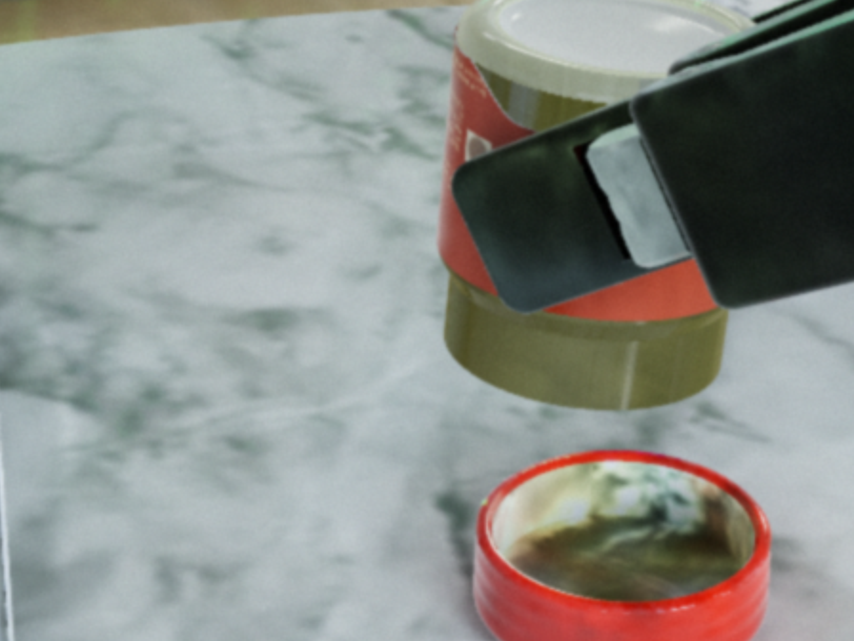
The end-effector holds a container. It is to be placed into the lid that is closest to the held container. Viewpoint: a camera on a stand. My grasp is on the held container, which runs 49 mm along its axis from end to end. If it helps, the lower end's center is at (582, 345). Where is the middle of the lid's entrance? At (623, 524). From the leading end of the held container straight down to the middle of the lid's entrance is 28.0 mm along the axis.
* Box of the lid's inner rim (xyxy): [487, 453, 760, 602]
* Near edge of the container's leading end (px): (579, 410)
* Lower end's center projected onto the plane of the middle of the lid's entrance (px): (576, 510)
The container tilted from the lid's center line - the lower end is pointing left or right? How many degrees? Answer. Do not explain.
4° left
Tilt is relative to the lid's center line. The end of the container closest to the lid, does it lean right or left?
It leans left.
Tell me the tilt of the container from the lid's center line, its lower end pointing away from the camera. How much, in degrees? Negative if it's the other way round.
-3
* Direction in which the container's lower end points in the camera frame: [-0.10, 0.90, 0.43]
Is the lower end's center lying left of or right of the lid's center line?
Left
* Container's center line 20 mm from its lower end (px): (598, 218)
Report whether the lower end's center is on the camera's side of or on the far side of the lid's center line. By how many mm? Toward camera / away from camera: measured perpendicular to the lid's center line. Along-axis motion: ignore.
3.3 mm to the far side
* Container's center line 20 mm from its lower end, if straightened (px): (587, 220)
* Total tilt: 5°
